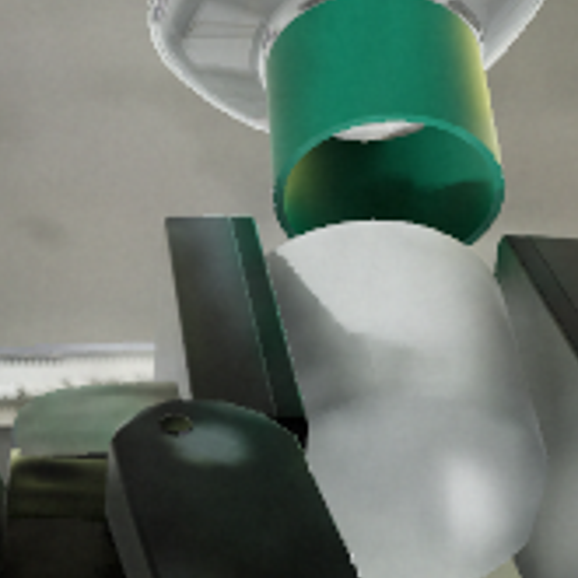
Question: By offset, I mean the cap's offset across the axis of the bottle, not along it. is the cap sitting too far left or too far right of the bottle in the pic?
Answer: too far left

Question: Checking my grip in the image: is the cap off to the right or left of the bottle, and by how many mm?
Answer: Left, 3 mm

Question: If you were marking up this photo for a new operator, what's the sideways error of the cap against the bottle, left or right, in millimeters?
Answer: Left, 3 mm

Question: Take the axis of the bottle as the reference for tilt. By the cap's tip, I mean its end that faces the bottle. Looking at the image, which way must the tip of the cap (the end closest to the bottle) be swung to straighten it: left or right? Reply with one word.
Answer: right

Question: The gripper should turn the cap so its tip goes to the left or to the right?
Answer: So the tip goes to the right.

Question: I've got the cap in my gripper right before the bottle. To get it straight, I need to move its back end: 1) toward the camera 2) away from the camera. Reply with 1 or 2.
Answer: 2

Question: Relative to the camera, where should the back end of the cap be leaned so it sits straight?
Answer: Away from the camera

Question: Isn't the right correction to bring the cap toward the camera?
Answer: No

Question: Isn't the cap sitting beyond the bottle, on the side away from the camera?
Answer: No

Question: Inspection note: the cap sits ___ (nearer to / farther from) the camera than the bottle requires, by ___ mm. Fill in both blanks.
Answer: Nearer to, 3 mm
